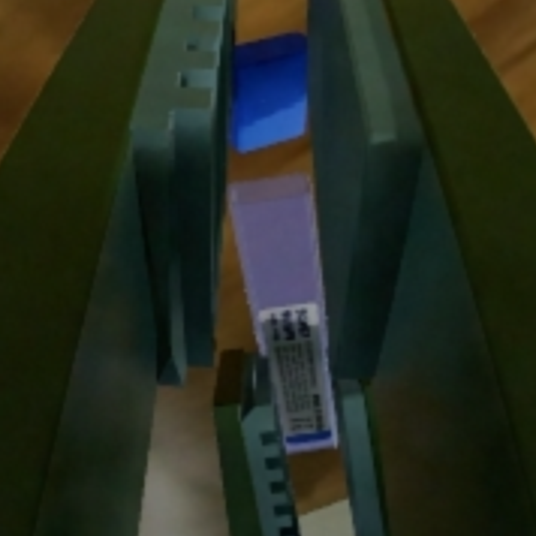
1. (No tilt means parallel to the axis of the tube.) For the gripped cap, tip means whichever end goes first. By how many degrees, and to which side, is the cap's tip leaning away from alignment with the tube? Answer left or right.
8 degrees, left
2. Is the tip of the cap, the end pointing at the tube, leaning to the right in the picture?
No
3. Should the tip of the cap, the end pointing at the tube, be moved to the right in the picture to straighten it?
Yes
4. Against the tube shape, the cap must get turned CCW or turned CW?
CW
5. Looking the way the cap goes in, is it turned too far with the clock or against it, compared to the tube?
Against it
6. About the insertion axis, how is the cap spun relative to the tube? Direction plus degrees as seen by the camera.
CCW 23°
